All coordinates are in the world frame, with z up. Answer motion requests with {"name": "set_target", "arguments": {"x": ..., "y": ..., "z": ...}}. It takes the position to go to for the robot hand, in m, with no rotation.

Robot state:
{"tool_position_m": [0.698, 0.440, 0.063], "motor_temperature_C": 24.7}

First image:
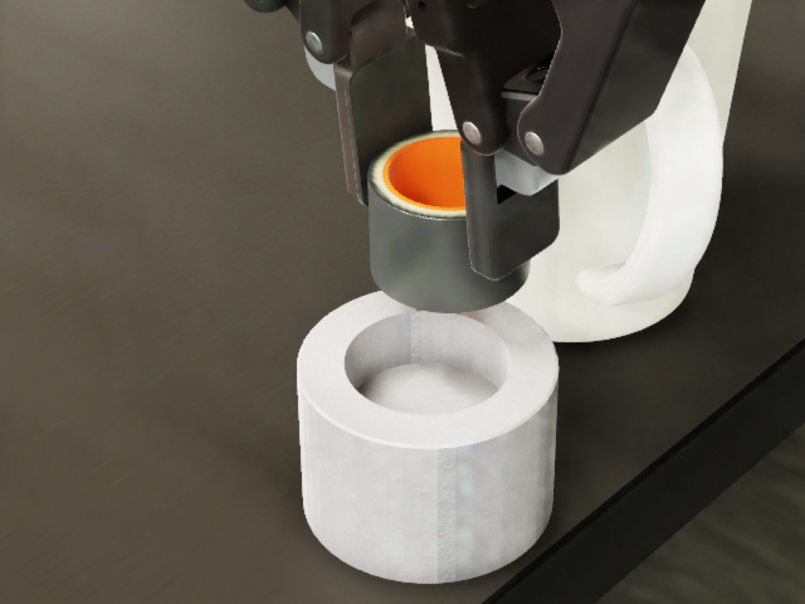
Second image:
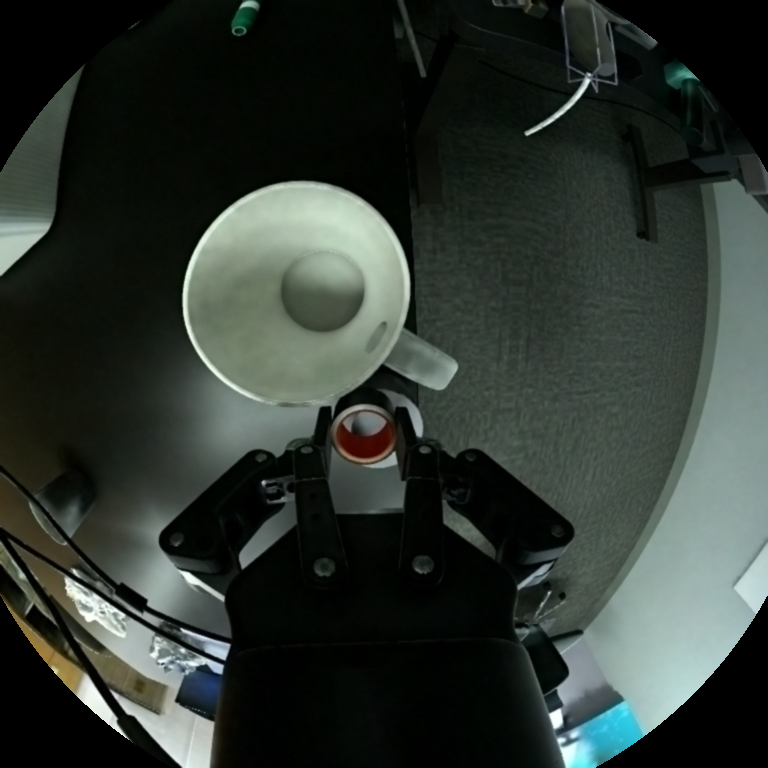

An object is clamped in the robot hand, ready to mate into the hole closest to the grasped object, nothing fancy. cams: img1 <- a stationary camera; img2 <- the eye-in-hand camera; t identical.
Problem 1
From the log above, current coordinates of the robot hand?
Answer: [0.698, 0.440, 0.063]
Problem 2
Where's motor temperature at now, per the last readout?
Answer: 24.7 C
